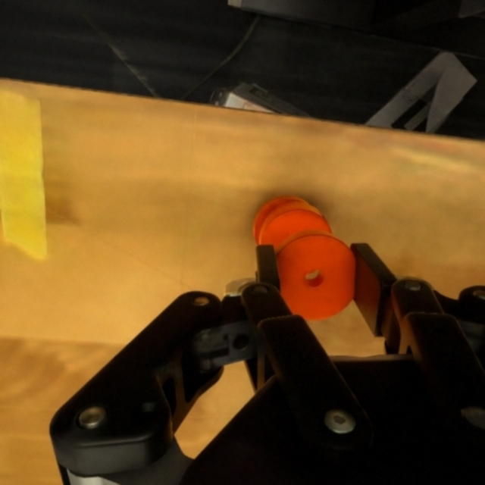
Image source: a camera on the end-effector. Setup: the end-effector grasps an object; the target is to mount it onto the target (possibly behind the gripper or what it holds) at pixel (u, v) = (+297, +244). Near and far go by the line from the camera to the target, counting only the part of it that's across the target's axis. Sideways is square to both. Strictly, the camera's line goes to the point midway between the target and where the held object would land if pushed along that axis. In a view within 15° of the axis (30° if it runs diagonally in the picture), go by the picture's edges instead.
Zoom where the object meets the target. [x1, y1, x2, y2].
[200, 170, 380, 350]
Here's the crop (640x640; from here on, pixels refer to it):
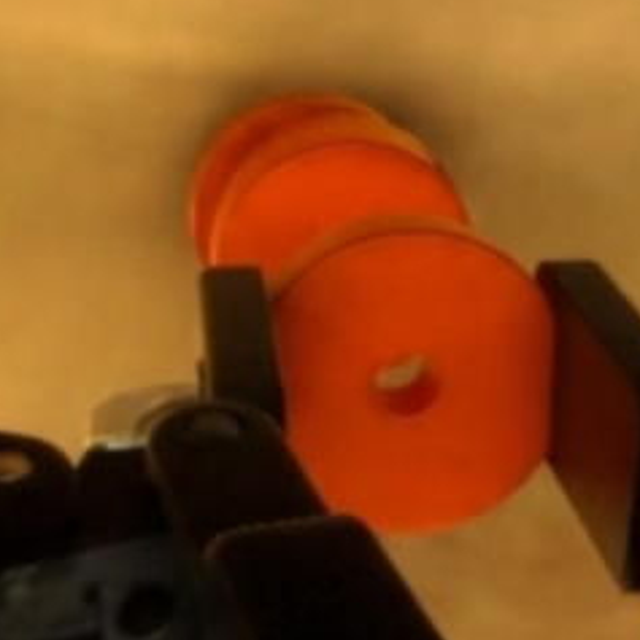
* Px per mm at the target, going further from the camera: 6.5

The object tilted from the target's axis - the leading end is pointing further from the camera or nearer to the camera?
Further

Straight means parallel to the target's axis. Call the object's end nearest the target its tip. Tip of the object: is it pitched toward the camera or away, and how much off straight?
Away, 8°
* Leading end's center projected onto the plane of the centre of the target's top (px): (344, 264)
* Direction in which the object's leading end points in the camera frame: [0.00, -0.24, 0.97]
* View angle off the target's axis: 24°

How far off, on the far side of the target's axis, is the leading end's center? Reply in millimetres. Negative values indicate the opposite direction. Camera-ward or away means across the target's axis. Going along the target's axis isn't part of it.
-0.5
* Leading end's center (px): (394, 360)
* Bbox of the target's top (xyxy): [216, 141, 476, 384]
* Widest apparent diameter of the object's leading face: 309 px
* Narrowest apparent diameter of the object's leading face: 288 px
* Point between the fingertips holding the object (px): (392, 333)

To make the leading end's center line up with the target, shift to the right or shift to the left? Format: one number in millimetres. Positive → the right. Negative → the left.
0.2
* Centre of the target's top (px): (346, 266)
